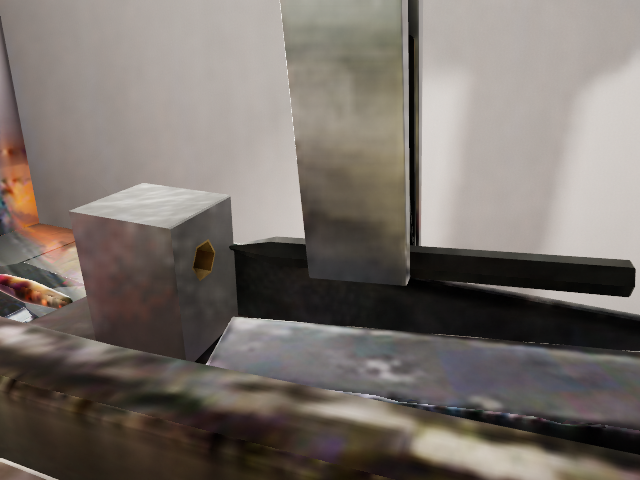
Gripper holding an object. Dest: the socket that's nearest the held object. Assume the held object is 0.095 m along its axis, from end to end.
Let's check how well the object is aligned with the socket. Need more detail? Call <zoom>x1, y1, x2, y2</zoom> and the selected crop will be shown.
<zoom>170, 150, 320, 300</zoom>
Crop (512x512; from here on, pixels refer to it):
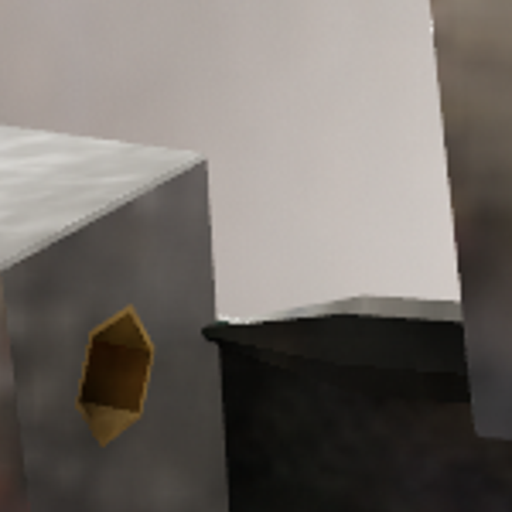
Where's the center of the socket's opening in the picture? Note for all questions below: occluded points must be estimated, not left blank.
[116, 375]
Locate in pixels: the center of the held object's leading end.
[203, 331]
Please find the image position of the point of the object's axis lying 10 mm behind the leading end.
[313, 340]
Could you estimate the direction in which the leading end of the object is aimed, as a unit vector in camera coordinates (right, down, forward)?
[-0.94, -0.06, 0.34]
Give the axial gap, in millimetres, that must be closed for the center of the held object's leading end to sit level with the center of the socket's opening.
6.1 mm
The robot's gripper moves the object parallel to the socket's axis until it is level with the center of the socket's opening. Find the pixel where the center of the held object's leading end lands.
[139, 320]
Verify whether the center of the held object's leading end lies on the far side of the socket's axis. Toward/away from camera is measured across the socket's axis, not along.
yes
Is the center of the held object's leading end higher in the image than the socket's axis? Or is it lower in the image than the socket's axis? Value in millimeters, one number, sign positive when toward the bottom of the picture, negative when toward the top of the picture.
-4.8
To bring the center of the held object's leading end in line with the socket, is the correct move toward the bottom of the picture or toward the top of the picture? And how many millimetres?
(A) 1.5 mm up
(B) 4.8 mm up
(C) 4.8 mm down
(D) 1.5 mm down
C
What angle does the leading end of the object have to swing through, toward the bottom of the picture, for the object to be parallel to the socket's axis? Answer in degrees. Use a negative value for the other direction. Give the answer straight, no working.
-5
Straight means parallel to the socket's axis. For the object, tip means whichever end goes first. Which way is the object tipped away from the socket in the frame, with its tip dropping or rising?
dropping
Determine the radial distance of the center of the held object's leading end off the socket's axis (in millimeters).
5.1 mm
